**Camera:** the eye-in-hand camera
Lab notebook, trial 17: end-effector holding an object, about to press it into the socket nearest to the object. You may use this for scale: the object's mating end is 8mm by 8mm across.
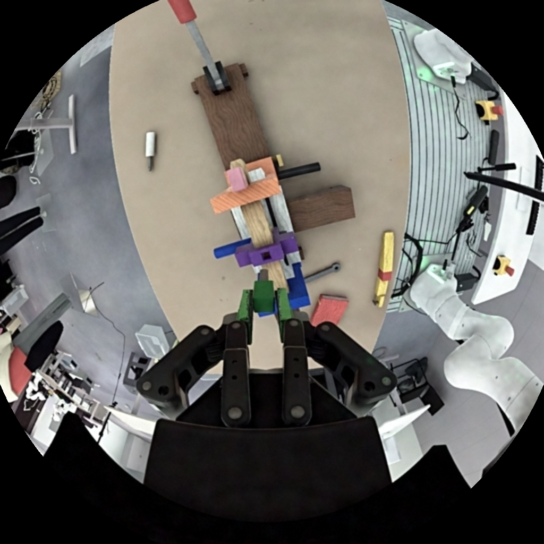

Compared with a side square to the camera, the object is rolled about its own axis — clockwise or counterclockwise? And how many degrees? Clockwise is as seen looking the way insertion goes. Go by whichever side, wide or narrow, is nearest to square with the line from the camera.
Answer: Unclear from this view: probably between 17 degrees clockwise and 19 degrees counterclockwise. I'd look again from closer, or from another side.
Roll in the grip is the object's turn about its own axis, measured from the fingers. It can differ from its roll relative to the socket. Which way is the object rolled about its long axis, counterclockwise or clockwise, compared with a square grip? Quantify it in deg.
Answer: Hard to tell from this view: probably between 3 degrees clockwise and 33 degrees counterclockwise. A closer look or another angle would help.
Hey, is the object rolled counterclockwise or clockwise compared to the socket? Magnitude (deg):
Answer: Unclear from this view: probably between 26 degrees clockwise and 10 degrees counterclockwise. A closer look or another angle would help.
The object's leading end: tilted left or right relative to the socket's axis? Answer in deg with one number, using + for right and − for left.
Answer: 0
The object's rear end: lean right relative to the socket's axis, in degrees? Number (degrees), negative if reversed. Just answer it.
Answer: 0
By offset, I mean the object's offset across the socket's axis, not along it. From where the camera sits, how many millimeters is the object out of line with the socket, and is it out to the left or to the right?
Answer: 2 mm, to the left
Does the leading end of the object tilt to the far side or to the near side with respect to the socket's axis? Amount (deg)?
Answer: 0 degrees
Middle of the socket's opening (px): [266, 256]
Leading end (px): [264, 271]
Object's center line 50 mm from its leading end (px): [263, 304]
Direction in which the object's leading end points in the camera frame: [-0.03, -0.50, 0.87]
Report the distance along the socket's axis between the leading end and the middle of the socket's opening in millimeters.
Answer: Hard to tell from this far: roughly 19 to 43 mm. A closer look would help.
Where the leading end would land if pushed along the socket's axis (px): [264, 256]
